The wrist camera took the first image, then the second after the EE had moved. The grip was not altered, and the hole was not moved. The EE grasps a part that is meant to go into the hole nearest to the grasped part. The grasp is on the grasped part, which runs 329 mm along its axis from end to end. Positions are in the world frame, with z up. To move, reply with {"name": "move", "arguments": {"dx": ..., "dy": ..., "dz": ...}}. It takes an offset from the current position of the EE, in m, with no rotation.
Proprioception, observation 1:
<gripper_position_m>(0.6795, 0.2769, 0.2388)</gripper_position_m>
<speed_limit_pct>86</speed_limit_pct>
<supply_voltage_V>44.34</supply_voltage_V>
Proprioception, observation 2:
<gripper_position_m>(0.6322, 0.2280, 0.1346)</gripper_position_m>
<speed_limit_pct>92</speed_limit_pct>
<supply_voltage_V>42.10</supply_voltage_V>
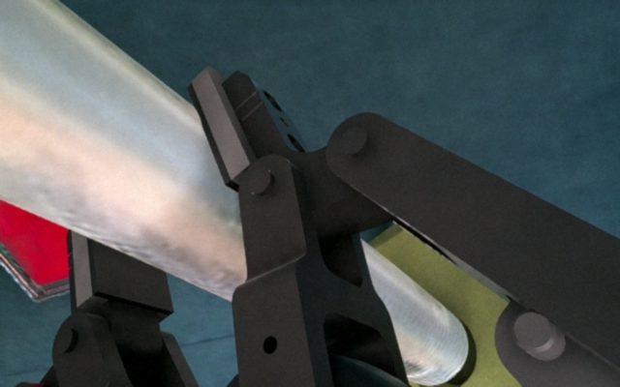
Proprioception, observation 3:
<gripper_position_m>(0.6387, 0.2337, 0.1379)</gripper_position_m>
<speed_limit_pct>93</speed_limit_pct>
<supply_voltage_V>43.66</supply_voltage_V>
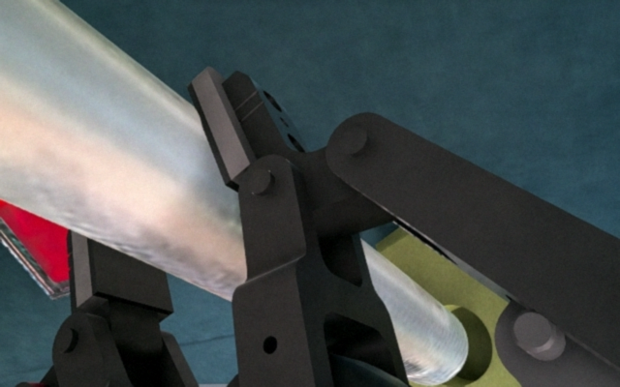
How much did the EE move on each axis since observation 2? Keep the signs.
(0.0065, 0.0057, 0.0033)

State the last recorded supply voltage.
43.66 V

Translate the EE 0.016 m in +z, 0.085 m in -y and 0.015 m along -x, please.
{"name": "move", "arguments": {"dx": -0.0150, "dy": -0.0850, "dz": 0.0160}}
